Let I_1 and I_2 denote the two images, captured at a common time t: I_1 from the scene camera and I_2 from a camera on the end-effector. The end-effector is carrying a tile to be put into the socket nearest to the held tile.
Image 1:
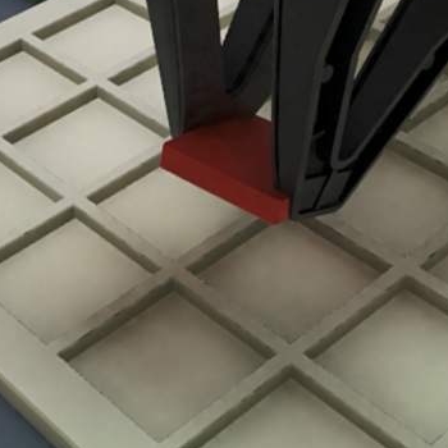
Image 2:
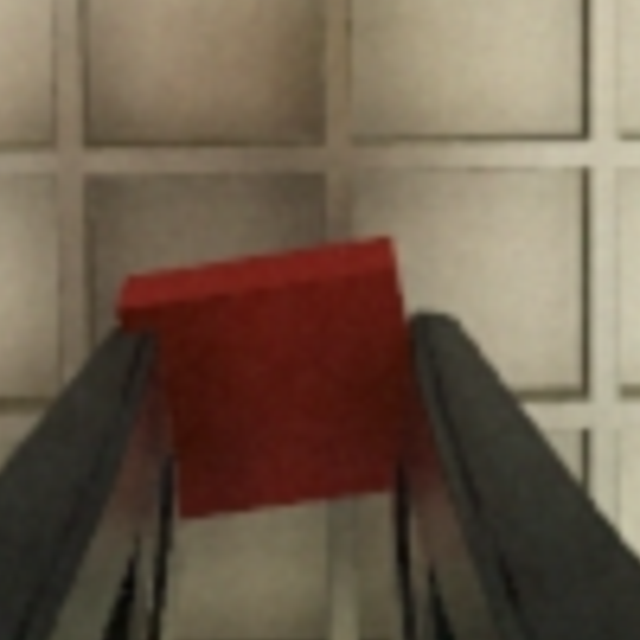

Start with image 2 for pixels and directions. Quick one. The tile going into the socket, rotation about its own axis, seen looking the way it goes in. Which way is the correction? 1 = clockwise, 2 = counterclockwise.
1
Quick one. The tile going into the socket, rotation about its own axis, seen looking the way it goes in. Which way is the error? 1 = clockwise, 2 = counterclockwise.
2
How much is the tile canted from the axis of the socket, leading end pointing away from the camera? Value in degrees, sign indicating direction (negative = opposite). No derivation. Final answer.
-17.0
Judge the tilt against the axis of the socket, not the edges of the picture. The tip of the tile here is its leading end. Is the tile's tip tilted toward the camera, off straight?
Yes.
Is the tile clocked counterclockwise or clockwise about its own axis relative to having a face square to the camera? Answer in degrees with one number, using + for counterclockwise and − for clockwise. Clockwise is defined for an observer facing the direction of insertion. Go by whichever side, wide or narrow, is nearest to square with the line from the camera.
+11.0
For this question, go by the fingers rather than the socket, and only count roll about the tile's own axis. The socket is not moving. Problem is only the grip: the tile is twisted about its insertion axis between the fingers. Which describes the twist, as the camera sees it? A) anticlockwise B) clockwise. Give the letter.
A
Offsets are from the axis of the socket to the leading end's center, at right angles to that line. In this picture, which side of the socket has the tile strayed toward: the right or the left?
It has strayed toward the right.
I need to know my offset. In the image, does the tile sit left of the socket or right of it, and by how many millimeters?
Right of it, 8.4 mm
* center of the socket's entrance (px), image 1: [287, 267]
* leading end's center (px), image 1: [255, 175]
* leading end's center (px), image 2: [280, 362]
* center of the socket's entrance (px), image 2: [206, 292]
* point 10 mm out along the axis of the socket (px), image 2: [198, 329]
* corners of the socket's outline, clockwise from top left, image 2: [84, 176], [323, 172], [326, 406], [89, 410]
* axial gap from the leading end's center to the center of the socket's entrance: 16.3 mm
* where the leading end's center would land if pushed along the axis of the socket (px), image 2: [281, 296]
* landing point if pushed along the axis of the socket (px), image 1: [257, 243]
